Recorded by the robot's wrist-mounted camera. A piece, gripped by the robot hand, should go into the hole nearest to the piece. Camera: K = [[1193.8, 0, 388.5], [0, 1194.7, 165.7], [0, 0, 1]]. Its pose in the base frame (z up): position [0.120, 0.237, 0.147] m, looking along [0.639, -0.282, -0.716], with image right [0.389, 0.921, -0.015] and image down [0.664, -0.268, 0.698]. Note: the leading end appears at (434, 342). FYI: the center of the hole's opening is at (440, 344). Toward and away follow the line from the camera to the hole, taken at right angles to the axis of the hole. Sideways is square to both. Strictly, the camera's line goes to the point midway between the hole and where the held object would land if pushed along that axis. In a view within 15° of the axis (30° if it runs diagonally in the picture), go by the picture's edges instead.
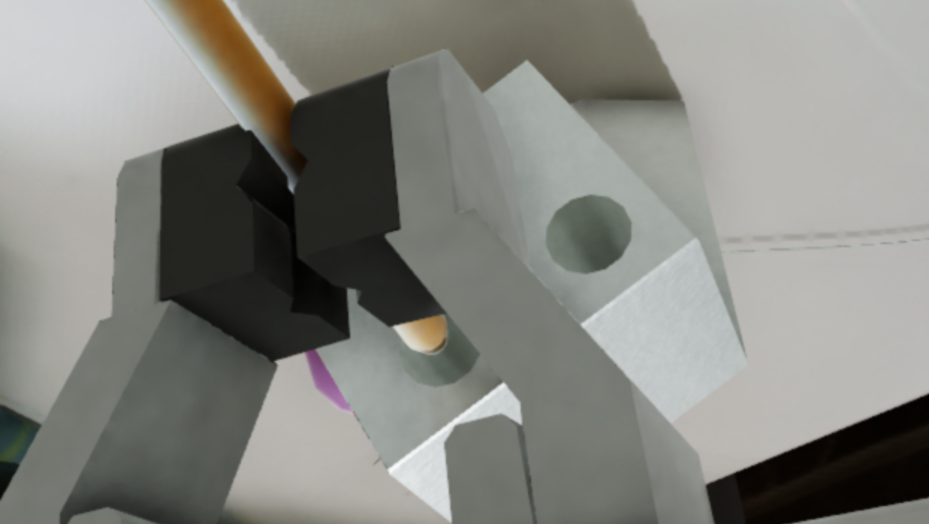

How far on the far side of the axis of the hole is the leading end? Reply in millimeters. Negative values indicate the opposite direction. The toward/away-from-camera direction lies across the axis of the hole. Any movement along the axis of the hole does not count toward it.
0

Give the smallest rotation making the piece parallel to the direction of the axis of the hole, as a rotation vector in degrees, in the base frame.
[0, 11, -2]

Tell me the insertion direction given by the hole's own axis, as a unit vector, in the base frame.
[0.98, 0.00, -0.21]

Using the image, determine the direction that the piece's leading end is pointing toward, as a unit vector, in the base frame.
[1.00, 0.04, -0.02]

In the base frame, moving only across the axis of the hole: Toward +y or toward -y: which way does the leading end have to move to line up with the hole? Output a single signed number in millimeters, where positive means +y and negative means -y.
0

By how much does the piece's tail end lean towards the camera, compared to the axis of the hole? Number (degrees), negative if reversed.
-11

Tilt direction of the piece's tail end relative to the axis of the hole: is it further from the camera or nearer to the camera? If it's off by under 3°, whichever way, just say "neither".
further

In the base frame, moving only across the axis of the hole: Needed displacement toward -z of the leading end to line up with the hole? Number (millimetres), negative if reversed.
1

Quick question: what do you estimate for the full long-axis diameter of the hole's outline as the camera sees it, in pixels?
89 px

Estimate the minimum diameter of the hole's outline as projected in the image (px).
76 px

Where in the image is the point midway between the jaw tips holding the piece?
(314, 122)

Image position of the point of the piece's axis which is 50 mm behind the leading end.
(196, 17)

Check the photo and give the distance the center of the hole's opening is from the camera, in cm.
13.6 cm

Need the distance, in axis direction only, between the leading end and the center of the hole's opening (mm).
2 mm

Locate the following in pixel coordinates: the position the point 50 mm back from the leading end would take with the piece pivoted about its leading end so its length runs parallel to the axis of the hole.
(208, 95)

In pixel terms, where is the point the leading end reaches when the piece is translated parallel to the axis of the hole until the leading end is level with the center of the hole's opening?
(440, 349)
